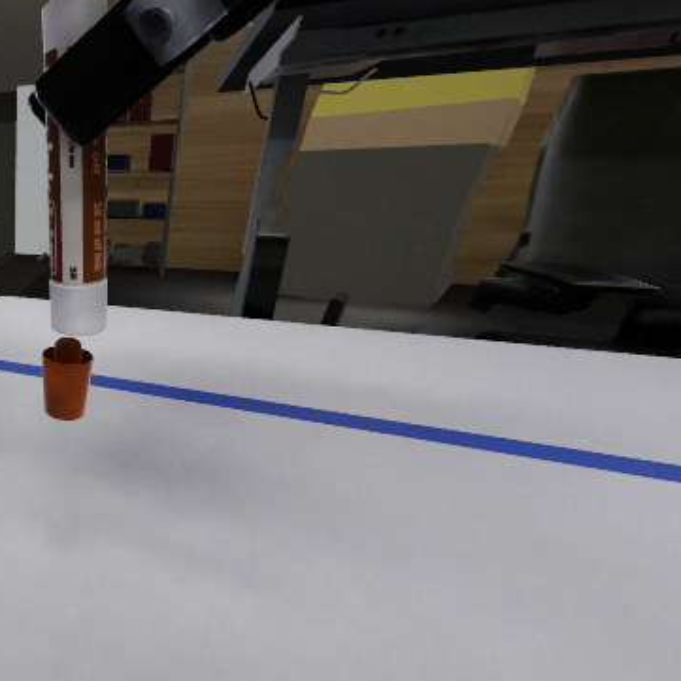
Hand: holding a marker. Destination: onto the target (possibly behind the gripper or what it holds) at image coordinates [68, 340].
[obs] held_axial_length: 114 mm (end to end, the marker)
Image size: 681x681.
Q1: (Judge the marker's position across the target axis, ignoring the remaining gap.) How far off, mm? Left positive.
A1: -3.1 mm
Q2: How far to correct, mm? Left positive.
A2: 3.1 mm
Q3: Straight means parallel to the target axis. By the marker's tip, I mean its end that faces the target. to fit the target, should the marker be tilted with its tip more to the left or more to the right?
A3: left
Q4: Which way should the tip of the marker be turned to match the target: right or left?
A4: Left
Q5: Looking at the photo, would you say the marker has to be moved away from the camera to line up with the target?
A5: Yes
